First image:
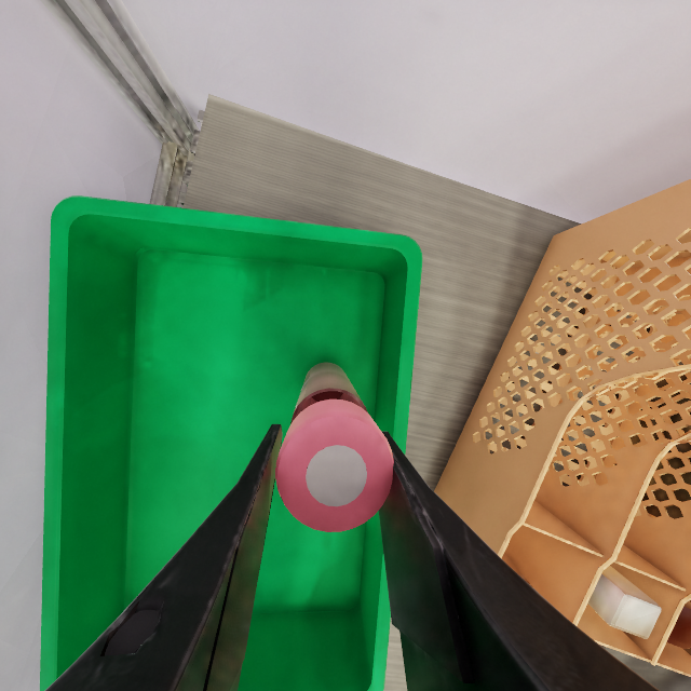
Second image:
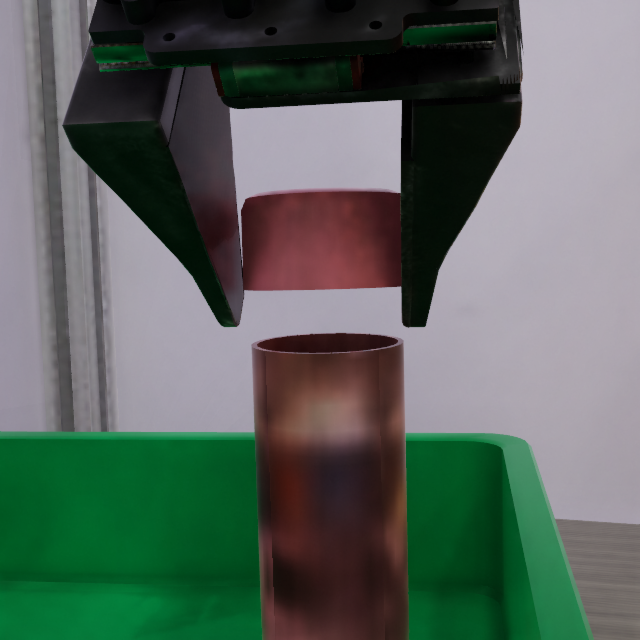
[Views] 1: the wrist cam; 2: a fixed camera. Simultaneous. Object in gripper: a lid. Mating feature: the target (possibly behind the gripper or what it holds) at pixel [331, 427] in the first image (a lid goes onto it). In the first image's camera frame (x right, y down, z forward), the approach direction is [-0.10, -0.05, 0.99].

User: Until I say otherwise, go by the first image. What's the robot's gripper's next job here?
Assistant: Swing the lid's tail end 3° away from the camera, pivoting on its leading end. Move the lid 3.5 mm toward the camera. Then slide it straight on.
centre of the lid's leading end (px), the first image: x=333, y=447
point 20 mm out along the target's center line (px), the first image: x=333, y=445
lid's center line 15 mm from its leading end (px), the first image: x=335, y=462
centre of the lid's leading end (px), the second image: x=326, y=287
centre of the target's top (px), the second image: x=327, y=342
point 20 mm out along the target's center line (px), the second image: x=325, y=268
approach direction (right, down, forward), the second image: [0.03, 0.99, 0.11]
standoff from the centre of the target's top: 15.2 mm
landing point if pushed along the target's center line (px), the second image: x=328, y=344
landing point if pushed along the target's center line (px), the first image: x=331, y=434
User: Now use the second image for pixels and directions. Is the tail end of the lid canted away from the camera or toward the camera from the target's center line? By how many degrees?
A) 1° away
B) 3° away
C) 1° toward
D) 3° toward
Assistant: B
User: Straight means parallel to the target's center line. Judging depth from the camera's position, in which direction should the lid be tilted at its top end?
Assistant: Toward the camera's position
